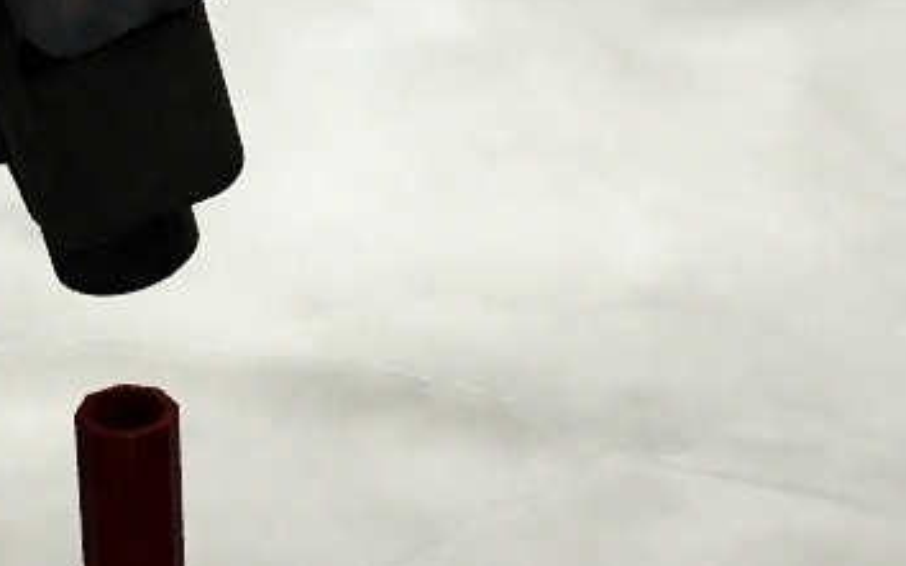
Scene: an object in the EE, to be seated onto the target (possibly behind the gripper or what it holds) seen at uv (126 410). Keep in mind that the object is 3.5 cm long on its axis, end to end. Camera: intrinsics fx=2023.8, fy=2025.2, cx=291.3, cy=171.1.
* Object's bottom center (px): [127, 251]
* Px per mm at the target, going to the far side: 4.3
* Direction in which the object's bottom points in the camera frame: [0.20, 0.82, 0.53]
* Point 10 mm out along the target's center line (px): [123, 338]
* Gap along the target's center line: 25.6 mm
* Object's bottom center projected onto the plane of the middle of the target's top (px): [136, 445]
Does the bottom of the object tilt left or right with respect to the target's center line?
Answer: Right
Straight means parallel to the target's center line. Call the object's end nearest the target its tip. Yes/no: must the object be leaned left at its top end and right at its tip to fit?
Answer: no
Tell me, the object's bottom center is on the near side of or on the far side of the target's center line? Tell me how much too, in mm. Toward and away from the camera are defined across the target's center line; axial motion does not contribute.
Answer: Near side, 8.2 mm
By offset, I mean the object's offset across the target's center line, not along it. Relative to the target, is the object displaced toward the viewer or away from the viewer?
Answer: Toward the viewer
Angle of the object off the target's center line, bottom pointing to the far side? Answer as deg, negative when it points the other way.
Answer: 7
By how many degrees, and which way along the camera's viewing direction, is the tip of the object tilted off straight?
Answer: 7° away from the camera
